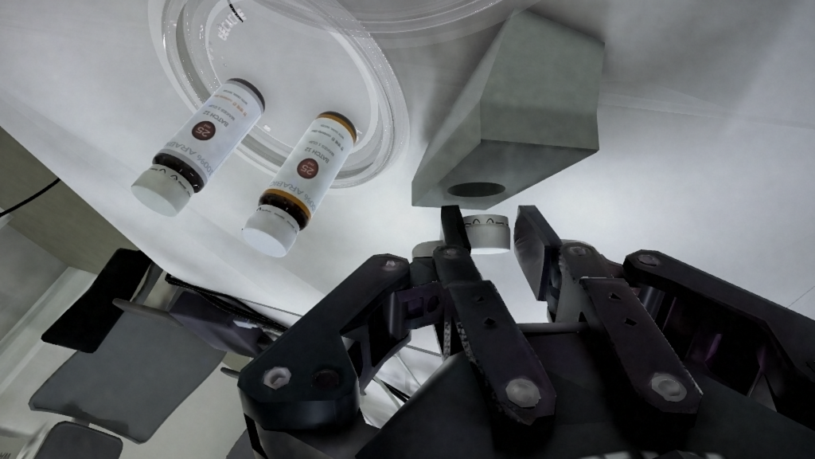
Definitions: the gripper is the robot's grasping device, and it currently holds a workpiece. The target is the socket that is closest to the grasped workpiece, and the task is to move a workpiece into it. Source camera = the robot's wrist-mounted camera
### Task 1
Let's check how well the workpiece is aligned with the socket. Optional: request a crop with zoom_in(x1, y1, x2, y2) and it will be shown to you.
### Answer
zoom_in(420, 150, 550, 280)
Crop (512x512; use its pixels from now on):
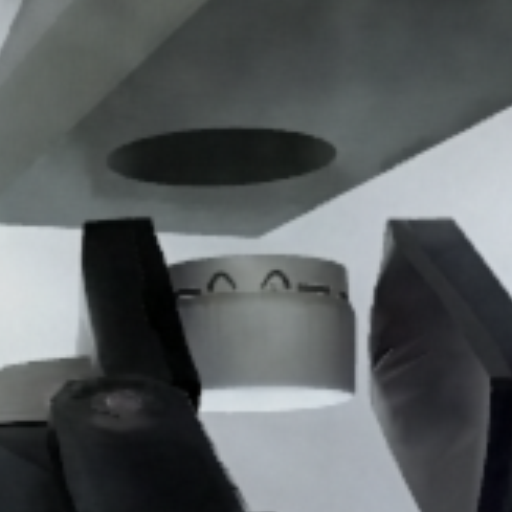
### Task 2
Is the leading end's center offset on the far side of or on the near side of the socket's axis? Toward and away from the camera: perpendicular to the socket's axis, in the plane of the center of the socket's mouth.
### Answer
far side
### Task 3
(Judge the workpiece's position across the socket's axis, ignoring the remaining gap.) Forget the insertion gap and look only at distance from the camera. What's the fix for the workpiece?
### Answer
Move it toward the camera.
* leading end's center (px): (246, 273)
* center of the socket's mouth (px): (219, 159)
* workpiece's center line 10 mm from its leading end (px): (249, 367)
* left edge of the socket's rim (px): (106, 163)
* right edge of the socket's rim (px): (336, 154)
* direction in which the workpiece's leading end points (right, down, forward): [0.00, -0.99, 0.16]
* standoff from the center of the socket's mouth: 11 mm
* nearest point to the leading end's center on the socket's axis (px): (222, 260)
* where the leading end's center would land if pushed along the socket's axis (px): (243, 175)
